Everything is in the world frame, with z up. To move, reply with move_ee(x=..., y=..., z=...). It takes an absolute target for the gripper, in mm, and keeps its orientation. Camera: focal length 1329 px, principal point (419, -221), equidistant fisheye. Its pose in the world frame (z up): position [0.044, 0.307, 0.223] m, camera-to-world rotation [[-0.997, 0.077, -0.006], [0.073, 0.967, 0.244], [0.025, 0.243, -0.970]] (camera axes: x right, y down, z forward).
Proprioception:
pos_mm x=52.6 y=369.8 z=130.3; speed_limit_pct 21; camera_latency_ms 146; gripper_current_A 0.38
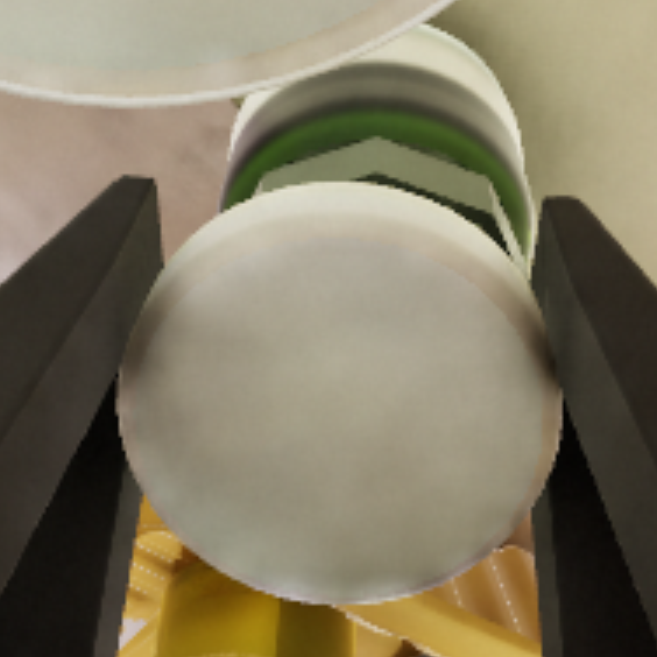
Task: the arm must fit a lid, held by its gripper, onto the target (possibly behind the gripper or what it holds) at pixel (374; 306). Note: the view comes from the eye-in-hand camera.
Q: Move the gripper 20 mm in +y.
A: move_ee(x=52.6, y=389.8, z=130.3)
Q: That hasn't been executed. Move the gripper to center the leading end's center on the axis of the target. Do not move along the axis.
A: move_ee(x=50.3, y=372.1, z=130.3)
